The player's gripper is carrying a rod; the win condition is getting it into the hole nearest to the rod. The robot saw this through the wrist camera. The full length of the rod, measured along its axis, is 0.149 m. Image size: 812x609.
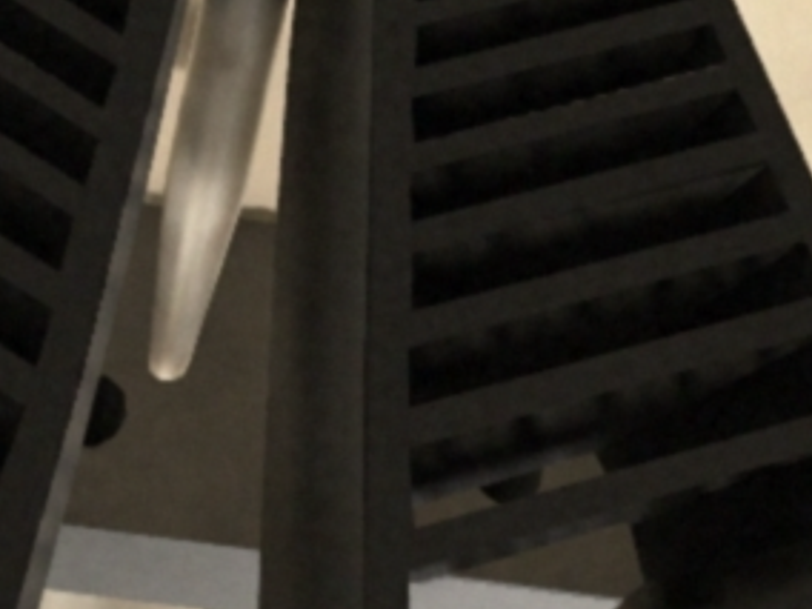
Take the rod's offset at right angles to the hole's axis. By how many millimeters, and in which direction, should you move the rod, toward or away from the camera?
4.4 mm away from the camera

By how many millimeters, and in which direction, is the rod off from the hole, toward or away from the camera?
4.4 mm toward the camera

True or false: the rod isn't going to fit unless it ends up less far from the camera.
False

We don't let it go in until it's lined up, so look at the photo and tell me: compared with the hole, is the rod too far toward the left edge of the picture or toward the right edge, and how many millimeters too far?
Toward the right edge, 7.7 mm

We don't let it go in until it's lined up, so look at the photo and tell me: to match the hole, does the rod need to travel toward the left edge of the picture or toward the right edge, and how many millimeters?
Toward the left edge, 7.7 mm

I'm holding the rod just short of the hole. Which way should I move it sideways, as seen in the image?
Left.
